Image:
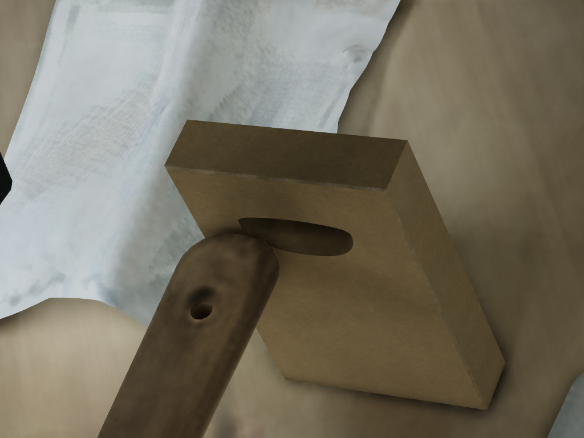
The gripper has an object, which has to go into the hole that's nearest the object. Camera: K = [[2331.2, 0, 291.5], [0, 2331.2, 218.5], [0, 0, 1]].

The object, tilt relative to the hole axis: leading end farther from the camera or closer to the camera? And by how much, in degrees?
Farther, 1 deg
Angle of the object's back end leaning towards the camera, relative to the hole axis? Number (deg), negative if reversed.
1
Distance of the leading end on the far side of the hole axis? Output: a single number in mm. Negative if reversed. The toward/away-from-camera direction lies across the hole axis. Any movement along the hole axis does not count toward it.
11.4
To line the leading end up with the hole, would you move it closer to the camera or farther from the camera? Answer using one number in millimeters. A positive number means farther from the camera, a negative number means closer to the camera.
-11.4
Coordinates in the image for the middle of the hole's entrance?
(298, 237)
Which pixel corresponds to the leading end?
(244, 245)
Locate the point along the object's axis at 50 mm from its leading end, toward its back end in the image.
(168, 406)
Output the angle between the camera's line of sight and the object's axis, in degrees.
60 deg
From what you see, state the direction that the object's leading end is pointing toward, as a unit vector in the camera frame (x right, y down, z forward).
[0.36, -0.78, 0.52]
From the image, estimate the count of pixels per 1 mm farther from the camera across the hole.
2.0
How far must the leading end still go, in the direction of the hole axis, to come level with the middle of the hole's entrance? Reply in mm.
2.2 mm
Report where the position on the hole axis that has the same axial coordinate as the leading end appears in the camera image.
(295, 244)
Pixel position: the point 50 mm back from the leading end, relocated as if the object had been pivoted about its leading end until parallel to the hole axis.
(168, 408)
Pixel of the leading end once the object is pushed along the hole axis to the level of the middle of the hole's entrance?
(247, 238)
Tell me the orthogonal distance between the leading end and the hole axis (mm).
16.3 mm
